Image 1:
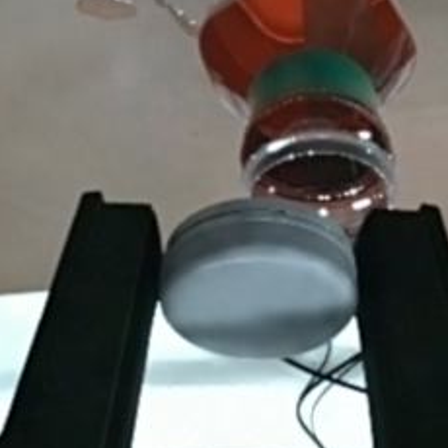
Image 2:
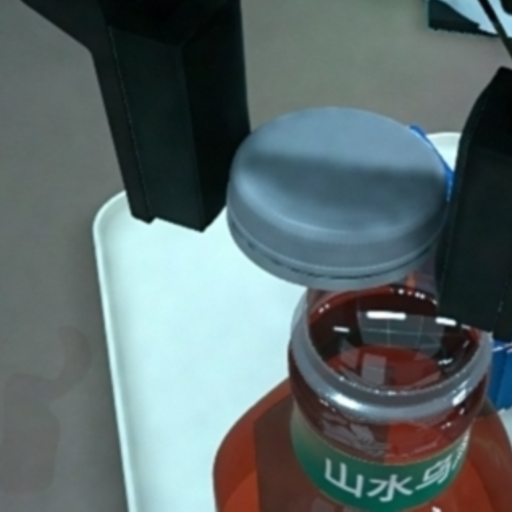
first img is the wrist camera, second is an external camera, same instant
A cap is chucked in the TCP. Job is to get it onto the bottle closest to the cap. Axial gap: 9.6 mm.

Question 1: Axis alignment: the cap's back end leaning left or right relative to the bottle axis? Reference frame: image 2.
Right

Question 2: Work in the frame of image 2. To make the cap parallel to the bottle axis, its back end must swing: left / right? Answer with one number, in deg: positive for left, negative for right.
3.0

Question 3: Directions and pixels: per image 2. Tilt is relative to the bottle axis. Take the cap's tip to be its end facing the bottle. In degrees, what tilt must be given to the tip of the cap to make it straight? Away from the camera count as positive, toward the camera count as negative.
+2.5°

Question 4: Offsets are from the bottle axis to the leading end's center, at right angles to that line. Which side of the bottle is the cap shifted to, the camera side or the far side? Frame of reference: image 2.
The far side, 7.7 mm.
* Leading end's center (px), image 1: [258, 260]
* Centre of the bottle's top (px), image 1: [321, 237]
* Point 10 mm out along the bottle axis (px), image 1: [324, 276]
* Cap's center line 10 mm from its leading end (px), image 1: [258, 305]
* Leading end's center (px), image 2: [338, 211]
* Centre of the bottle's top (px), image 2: [400, 280]
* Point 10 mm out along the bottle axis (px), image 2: [405, 244]
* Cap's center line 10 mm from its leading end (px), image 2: [343, 171]
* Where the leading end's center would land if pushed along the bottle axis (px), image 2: [336, 246]
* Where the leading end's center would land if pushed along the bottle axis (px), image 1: [260, 223]

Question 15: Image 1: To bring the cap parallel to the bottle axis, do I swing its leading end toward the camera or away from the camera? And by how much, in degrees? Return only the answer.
Toward, 3.0 degrees
